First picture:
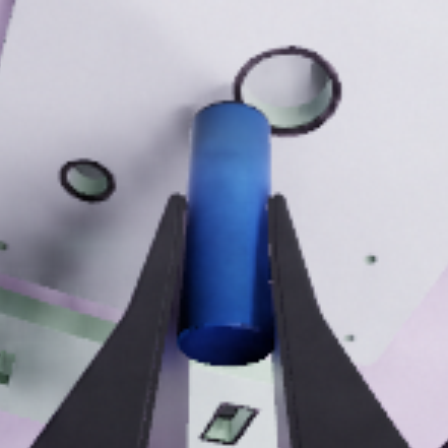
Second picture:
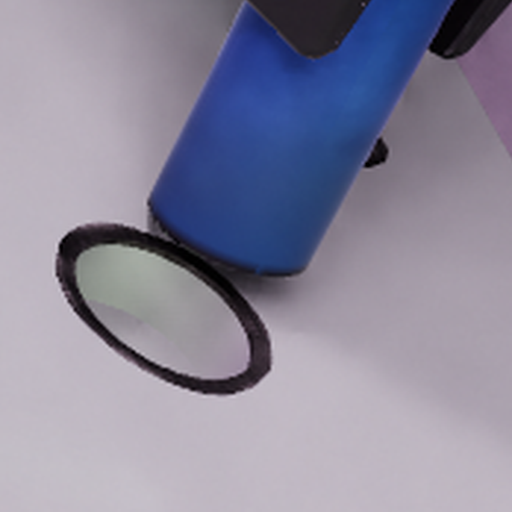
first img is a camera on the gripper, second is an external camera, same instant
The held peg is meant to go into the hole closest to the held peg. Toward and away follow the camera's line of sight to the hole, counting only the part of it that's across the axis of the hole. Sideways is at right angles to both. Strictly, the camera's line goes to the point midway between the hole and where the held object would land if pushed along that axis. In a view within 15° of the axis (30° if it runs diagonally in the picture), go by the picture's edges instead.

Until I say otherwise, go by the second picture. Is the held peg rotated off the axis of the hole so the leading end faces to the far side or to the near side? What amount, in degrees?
Near side, 6 degrees

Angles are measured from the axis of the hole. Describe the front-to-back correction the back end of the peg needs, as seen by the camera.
Leaning toward the camera

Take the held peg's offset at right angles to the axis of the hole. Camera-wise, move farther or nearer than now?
Nearer

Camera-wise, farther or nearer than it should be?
Farther

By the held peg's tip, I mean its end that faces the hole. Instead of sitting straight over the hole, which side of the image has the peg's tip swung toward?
Right

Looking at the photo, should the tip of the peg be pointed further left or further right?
It should be pointed further left.
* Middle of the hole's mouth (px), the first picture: (287, 92)
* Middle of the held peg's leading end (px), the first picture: (230, 126)
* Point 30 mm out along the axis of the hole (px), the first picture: (292, 191)
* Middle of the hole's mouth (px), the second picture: (164, 307)
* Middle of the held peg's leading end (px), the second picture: (225, 234)
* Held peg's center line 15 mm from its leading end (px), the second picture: (298, 95)
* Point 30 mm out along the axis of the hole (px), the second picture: (358, 49)
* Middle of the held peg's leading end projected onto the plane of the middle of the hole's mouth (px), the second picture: (212, 253)
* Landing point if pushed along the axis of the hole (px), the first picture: (231, 119)

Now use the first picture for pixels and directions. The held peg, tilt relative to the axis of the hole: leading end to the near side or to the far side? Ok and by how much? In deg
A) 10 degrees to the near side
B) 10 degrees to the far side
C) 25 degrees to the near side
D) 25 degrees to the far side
A

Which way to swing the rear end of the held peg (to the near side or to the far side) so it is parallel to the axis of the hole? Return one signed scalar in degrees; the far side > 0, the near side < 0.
-10

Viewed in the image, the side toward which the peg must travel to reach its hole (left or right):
Right

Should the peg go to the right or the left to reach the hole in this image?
The right
